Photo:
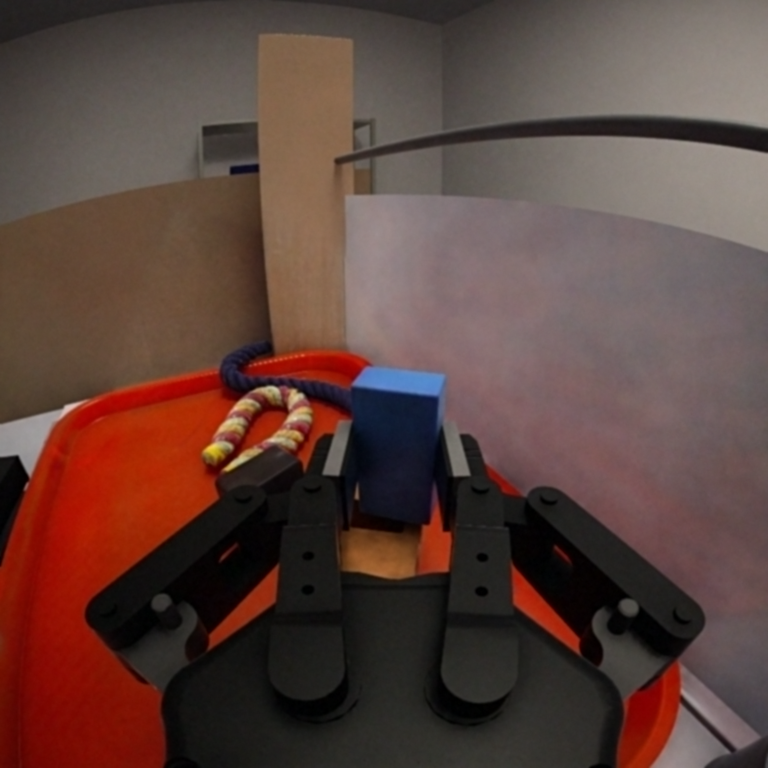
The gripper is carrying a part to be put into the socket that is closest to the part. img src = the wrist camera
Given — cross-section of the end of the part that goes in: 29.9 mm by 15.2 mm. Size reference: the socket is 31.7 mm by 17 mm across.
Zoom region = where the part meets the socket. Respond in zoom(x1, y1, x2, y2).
zoom(280, 320, 510, 550)
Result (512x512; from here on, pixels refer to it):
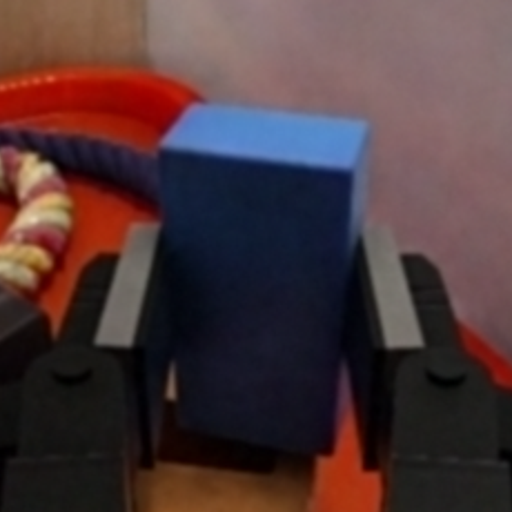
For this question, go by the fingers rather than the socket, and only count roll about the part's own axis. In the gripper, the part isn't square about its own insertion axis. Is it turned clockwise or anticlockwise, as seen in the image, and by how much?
clockwise, 15°
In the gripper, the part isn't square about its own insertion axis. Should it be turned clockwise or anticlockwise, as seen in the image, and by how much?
anticlockwise, 15°
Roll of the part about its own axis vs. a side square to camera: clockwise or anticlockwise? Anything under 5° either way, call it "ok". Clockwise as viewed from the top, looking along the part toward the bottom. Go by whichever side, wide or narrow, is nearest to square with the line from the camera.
Clockwise
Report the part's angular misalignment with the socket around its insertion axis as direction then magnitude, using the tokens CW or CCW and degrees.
CW 8
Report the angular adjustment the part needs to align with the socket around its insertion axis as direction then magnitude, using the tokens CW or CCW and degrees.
CCW 8
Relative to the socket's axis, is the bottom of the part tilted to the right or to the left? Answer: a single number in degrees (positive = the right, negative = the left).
1
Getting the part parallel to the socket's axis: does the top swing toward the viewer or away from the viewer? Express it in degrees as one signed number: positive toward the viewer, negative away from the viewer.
-1
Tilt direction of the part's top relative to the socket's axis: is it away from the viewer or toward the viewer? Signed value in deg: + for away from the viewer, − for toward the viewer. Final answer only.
-1
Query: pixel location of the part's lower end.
(264, 417)
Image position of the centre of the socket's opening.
(198, 433)
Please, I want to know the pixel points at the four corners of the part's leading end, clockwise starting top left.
(202, 377), (350, 404), (334, 461), (176, 429)
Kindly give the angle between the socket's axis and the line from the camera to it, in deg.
44
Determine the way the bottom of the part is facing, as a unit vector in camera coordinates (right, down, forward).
[0.03, 0.88, 0.47]
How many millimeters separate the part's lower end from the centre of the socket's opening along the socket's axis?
4.9 mm
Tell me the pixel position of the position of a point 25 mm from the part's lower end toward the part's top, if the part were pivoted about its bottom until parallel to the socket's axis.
(267, 314)
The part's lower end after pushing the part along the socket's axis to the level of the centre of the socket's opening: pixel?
(264, 435)
